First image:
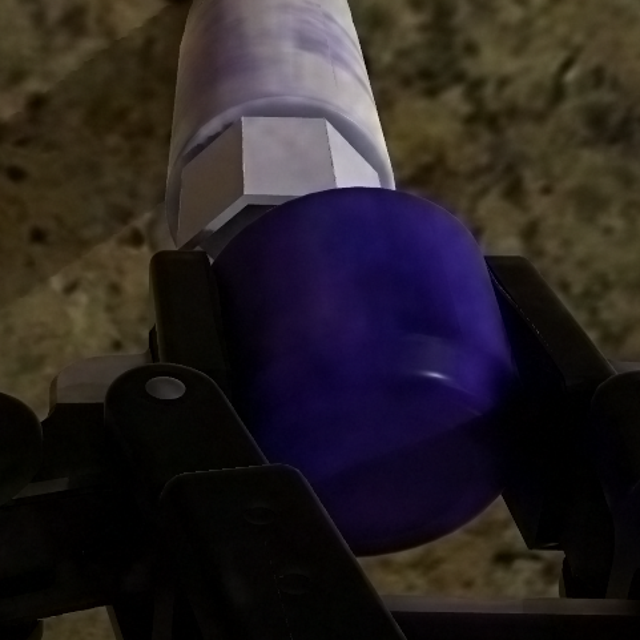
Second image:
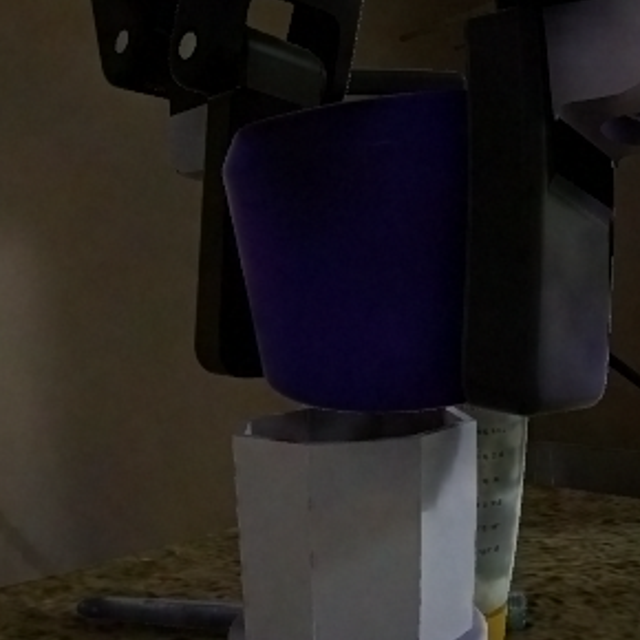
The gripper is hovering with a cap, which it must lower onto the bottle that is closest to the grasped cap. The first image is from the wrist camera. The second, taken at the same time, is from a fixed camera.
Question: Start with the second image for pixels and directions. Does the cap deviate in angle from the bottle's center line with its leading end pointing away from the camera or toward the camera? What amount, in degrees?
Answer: away, 13°
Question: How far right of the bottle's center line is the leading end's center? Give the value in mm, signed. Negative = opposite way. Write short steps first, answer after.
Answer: Leading end at [411, 364], bottle at [351, 420]
Gap along the axis ≈ 6.7 mm
Pushed straight on, it lands at [413, 418]
Its miss has a component of 62.3 px right
Scale that way ≈ 7.95 px/mm
Offset = 62.3 / 7.95 = 7.8 mm
=> 7.8
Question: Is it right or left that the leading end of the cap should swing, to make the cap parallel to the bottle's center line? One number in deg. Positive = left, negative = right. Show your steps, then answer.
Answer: Leading end at [411, 364]
30 mm back along its center line: [374, 116]
If it were straight, that would be at [390, 123]
The difference has a component of 17.1 px left
At about 8.3 px/mm, that's 17.1 / 8.3 = 2.1 mm
Its rear end leans asin(2.1 / 30) = 4° that way, so its leading end points right
=> 4
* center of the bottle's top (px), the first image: [283, 294]
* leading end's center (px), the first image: [339, 292]
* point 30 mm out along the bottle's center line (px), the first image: [293, 420]
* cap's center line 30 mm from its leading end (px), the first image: [376, 471]
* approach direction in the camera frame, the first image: [0.10, -0.53, 0.84]
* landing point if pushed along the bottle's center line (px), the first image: [335, 267]
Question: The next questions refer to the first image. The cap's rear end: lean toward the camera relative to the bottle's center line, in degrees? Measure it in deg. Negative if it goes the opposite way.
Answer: -14
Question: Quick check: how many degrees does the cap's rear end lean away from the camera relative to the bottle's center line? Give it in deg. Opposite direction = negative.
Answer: 14
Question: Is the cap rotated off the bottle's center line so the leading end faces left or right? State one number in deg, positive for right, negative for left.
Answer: -3
